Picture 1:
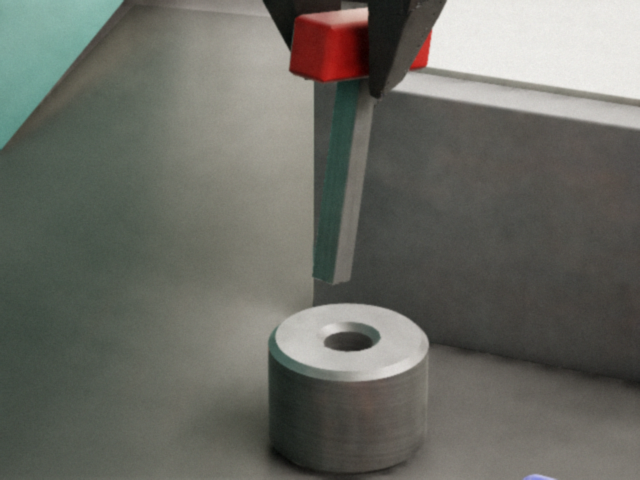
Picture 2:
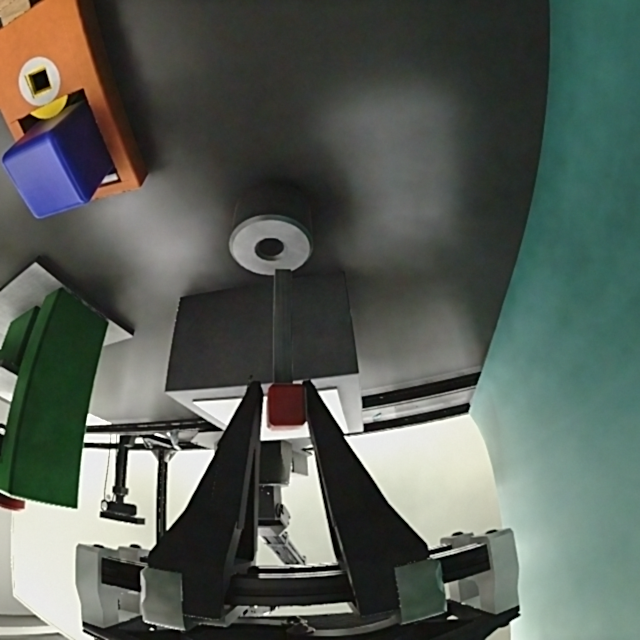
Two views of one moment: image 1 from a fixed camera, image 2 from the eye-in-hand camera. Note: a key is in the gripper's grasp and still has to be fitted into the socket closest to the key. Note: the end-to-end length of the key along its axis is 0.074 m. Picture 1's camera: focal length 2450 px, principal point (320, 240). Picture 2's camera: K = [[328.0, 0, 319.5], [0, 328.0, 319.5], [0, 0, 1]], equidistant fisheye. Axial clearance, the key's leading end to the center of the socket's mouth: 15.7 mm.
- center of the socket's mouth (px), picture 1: (348, 336)
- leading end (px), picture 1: (330, 279)
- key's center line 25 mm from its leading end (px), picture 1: (342, 191)
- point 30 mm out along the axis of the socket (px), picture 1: (349, 237)
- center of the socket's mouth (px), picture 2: (271, 249)
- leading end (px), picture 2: (282, 272)
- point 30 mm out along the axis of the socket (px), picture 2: (269, 295)
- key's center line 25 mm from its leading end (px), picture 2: (282, 320)
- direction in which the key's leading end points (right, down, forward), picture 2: [-0.04, -0.93, 0.36]
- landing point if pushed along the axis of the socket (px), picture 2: (282, 249)
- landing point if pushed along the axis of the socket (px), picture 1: (330, 330)
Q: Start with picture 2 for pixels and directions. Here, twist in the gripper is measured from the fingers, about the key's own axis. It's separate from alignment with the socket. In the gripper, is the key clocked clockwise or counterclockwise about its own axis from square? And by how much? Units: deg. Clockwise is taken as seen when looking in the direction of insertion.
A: 6.9° clockwise
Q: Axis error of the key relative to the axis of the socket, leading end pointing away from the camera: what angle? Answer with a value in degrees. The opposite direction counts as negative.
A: -11.4
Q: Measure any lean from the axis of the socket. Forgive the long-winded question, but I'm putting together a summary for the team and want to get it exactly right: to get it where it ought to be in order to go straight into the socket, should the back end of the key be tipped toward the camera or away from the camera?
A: Toward
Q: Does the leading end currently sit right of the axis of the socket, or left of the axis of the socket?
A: right
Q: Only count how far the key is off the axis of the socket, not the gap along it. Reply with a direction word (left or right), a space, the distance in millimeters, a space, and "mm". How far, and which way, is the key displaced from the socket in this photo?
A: right 6.0 mm
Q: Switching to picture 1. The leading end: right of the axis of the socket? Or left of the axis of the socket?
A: left
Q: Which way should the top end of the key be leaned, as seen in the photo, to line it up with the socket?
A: Left
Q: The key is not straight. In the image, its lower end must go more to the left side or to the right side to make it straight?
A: right
